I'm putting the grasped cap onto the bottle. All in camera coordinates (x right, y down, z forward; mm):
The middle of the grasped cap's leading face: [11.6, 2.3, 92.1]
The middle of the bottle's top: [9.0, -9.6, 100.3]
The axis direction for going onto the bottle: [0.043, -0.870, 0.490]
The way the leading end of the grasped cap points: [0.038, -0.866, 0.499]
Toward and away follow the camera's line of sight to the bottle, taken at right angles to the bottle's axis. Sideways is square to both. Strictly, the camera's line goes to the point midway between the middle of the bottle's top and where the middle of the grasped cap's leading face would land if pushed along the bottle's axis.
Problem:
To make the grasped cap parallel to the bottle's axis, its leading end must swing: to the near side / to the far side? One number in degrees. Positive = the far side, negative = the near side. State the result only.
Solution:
-1
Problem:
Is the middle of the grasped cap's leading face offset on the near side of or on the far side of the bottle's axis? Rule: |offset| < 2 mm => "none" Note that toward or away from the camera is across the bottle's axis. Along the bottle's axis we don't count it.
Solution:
none
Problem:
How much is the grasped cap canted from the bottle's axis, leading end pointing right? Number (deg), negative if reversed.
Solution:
0
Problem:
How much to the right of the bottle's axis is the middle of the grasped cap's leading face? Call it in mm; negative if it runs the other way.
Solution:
3.4
